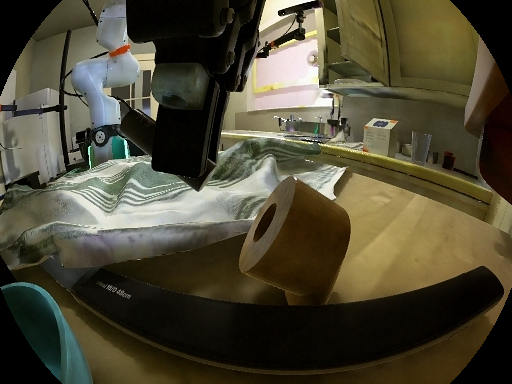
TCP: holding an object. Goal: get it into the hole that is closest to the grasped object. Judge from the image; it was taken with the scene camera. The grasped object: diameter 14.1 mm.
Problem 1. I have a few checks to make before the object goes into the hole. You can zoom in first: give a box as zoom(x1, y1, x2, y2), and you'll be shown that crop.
zoom(80, 50, 300, 270)
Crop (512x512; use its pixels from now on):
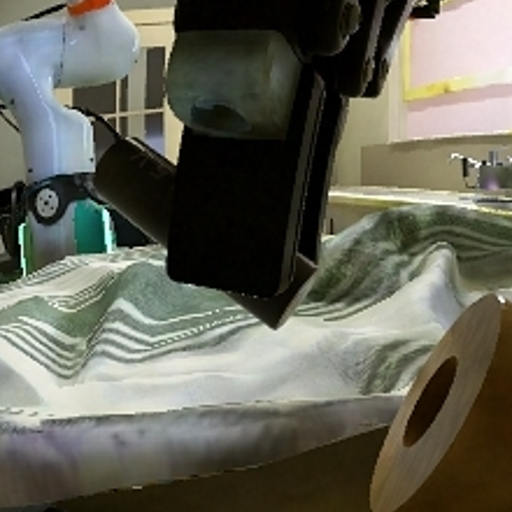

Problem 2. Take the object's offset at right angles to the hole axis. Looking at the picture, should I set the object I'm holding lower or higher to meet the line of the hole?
lower

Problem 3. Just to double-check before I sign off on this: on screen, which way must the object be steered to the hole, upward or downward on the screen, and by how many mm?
Downward, 4.2 mm

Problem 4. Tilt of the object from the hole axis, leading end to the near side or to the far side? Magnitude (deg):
1° to the far side

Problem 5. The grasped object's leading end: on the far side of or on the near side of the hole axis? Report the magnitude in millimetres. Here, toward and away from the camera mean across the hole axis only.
5.5 mm to the far side

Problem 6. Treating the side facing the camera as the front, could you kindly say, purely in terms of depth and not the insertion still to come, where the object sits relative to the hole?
Behind it

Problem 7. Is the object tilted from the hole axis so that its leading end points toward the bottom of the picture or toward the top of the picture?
down

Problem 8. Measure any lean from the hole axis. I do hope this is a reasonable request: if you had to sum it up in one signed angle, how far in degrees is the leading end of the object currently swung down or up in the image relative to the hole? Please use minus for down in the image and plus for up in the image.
-6°
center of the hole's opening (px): (429, 401)
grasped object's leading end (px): (300, 302)
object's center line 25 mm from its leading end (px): (197, 226)
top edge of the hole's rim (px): (454, 355)
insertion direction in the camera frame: [0.86, 0.49, 0.12]
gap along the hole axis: 28.3 mm
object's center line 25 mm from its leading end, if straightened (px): (191, 238)
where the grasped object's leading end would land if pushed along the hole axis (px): (434, 377)
